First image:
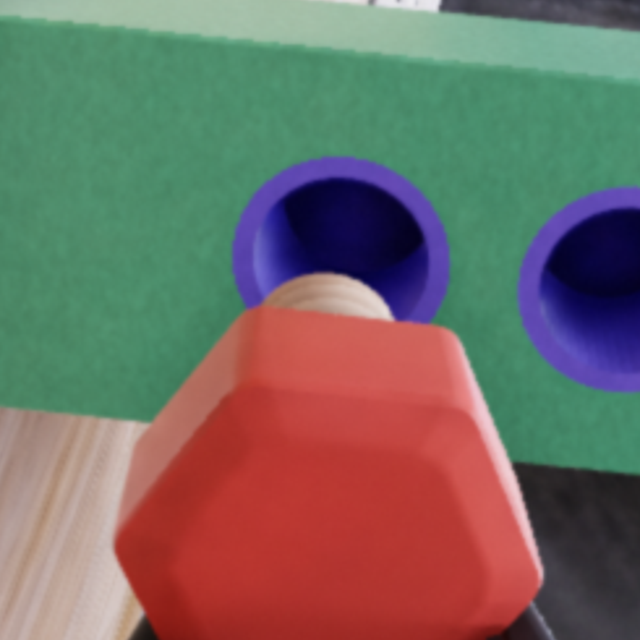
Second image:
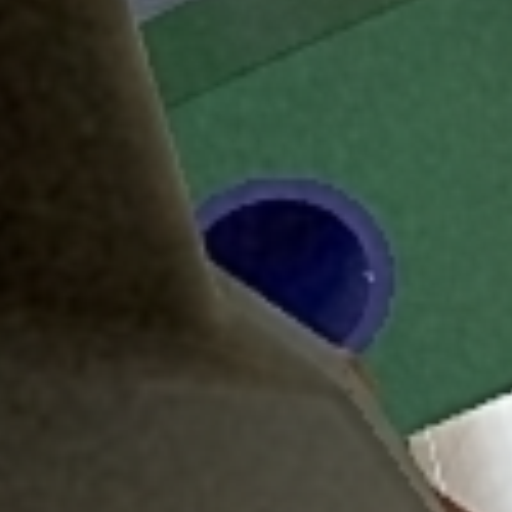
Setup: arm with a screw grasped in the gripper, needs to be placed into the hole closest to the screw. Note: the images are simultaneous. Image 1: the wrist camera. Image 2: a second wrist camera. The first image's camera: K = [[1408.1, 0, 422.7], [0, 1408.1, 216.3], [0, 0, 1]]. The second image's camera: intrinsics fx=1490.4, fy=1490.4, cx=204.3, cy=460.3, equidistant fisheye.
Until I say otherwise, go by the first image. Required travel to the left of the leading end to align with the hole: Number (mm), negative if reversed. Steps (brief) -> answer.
Leading end at (322, 338), hole at (340, 262)
Gap along the axis ≈ 18.7 mm
Pushed straight in, it lands at (345, 262)
Its miss has a component of 4.1 px to the right
Scale that way ≈ 10.54 px/mm
Offset = 4.1 / 10.54 = 0.4 mm
Answer: +0.4

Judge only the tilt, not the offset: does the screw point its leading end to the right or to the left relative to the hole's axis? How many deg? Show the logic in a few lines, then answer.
Leading end at (322, 338)
30 mm back along its center line: (330, 534)
If it were straight, that would be at (267, 523)
The difference has a component of 62.8 px to the right
At about 16.09 px/mm, that's 62.8 / 16.09 = 3.9 mm
Its rear end leans asin(3.9 / 30) = 7° that way, so its leading end points to the left
Answer: 7 degrees left
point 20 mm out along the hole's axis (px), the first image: (316, 343)
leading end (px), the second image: (299, 399)
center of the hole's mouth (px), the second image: (276, 287)
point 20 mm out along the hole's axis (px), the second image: (306, 405)
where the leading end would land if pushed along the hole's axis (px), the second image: (272, 289)

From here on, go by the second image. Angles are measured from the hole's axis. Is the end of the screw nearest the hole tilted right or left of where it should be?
right

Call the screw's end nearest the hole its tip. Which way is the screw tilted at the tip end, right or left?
Right
